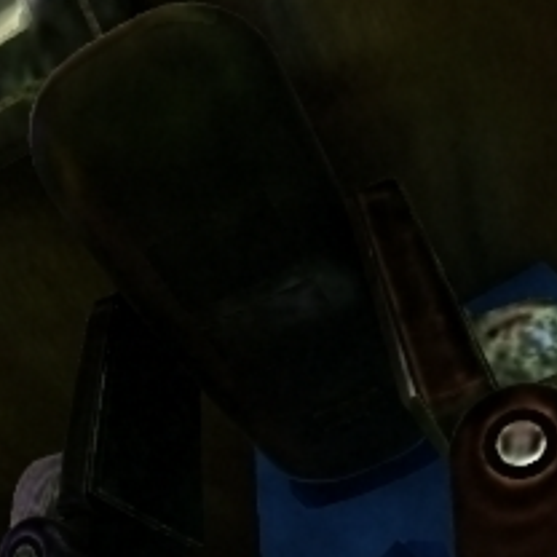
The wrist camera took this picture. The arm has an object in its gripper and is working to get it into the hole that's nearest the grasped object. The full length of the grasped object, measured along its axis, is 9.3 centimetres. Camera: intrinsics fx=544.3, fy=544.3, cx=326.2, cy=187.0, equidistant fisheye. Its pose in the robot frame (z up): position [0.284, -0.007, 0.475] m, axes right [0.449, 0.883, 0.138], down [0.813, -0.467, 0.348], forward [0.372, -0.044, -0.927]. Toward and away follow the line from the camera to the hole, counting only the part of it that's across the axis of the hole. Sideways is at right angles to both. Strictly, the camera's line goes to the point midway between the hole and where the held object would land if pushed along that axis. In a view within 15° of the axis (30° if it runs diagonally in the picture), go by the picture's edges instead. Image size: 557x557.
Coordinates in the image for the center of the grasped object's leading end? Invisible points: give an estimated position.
(371, 452)
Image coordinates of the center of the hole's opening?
(373, 454)
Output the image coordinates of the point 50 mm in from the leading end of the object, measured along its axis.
(259, 290)
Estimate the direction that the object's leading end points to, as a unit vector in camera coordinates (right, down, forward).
[0.40, 0.79, 0.46]
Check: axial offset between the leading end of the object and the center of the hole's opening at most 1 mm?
Yes
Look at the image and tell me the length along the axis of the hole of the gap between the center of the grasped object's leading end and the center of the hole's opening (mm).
1 mm
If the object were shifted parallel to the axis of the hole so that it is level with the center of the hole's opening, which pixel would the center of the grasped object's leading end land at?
(373, 454)
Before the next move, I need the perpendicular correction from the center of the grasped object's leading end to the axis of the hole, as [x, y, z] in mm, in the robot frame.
[0.0, 0.0, 0.0]
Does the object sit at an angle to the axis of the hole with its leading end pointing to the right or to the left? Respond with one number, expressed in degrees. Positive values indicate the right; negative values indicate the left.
-0.8
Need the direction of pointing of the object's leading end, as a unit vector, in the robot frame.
[0.99, -0.04, -0.10]
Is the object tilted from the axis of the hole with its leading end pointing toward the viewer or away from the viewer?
Away
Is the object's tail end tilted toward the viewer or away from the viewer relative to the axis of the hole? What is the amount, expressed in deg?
Toward, 6.1°
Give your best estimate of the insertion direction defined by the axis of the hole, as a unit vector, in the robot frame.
[1.00, 0.00, 0.00]
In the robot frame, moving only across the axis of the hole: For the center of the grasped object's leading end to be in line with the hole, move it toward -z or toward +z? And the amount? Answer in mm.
0 mm
